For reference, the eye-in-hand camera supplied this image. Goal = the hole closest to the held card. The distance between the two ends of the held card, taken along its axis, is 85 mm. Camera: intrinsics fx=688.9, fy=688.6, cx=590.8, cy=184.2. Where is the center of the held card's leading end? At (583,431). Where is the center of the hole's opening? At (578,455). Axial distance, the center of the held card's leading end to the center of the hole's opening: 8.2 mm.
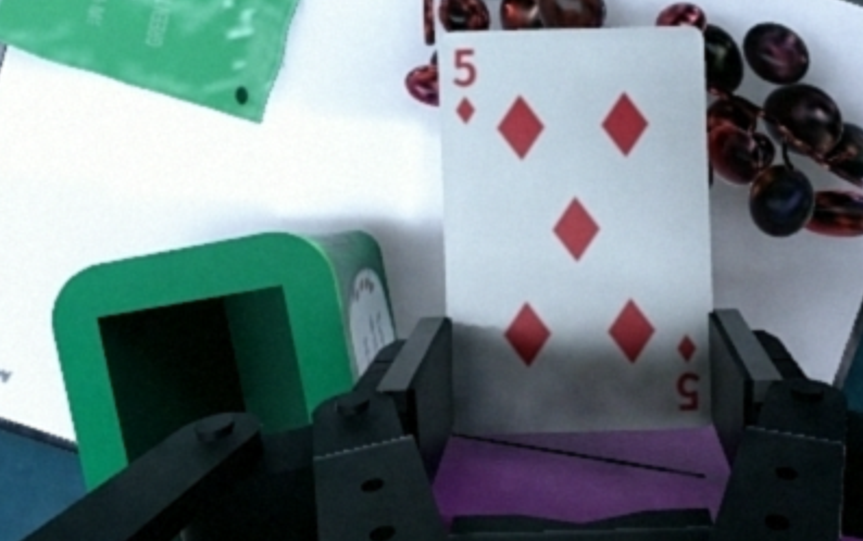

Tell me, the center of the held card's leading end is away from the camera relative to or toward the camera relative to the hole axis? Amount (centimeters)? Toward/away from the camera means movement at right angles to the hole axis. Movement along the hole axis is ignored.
0.68 cm toward

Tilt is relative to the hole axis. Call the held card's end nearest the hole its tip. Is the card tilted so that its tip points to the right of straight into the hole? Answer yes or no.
yes

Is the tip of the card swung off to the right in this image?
Yes.

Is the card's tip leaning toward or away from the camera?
It's leaning toward the camera.

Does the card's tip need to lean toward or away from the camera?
It needs to lean away from the camera.

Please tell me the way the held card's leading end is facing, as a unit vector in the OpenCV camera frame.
[0.03, 1.00, 0.00]

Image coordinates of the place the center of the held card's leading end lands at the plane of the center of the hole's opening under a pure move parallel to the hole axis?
(577,469)

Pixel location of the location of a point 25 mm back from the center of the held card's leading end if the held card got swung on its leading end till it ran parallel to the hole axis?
(603,315)
